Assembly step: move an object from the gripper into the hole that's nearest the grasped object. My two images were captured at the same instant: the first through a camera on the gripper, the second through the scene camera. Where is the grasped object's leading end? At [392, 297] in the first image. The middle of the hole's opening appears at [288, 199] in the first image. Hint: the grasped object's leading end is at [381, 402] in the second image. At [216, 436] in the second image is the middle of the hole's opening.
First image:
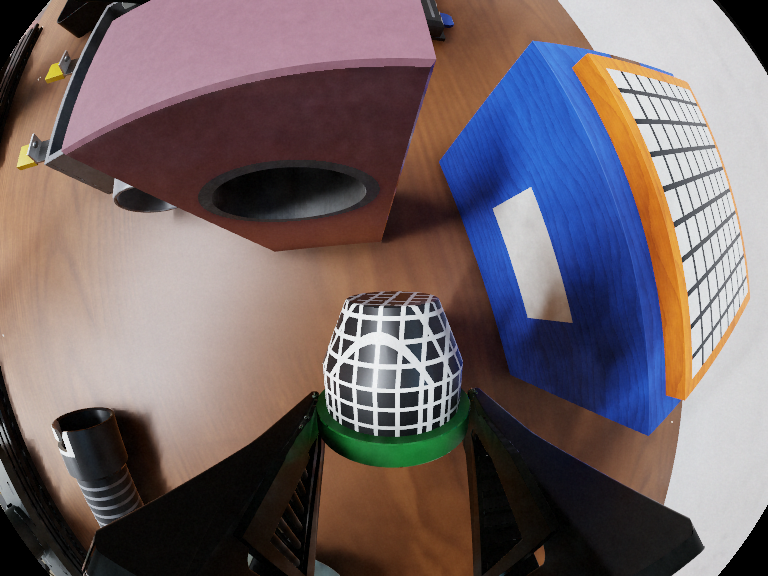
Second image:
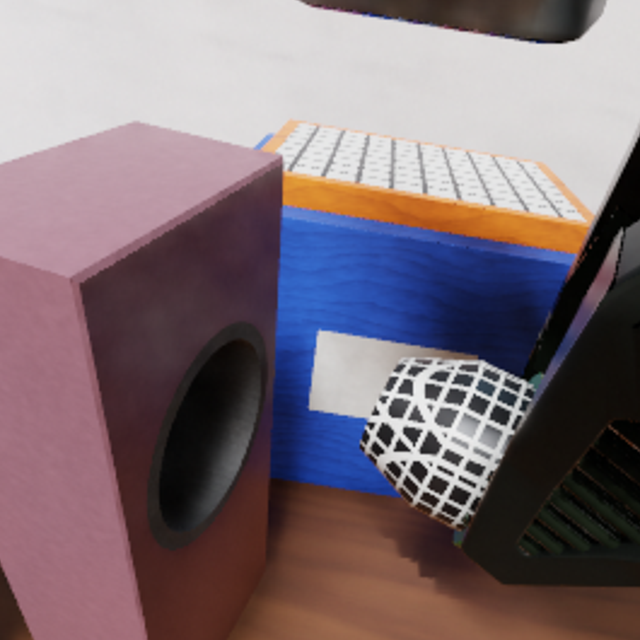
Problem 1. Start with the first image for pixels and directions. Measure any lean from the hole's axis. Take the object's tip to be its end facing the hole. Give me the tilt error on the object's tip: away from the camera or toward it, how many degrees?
Toward the camera, 9°
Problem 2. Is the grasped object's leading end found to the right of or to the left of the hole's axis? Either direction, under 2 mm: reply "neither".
Right
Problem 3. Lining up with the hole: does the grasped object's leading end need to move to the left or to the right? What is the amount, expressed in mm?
Left, 26.5 mm
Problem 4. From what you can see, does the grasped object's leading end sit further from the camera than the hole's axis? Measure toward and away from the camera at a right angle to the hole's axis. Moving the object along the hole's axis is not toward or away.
No
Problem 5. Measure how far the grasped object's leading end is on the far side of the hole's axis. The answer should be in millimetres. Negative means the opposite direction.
-4.0
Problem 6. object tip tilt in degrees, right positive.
3
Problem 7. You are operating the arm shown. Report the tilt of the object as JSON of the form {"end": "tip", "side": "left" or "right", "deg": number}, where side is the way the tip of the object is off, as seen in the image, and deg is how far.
{"end": "tip", "side": "right", "deg": 3}
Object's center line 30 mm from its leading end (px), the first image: [392, 398]
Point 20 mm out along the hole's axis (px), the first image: [291, 268]
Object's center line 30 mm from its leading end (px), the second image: [494, 458]
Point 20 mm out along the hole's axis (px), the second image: [300, 464]
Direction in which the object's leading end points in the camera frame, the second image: [-0.89, -0.44, 0.13]
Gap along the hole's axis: 30.3 mm
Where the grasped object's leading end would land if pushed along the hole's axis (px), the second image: [268, 367]
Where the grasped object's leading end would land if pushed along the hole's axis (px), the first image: [382, 188]
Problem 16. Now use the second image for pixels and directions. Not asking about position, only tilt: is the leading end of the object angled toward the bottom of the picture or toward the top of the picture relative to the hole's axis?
Up
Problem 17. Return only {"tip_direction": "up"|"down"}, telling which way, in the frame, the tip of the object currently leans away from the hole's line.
{"tip_direction": "up"}
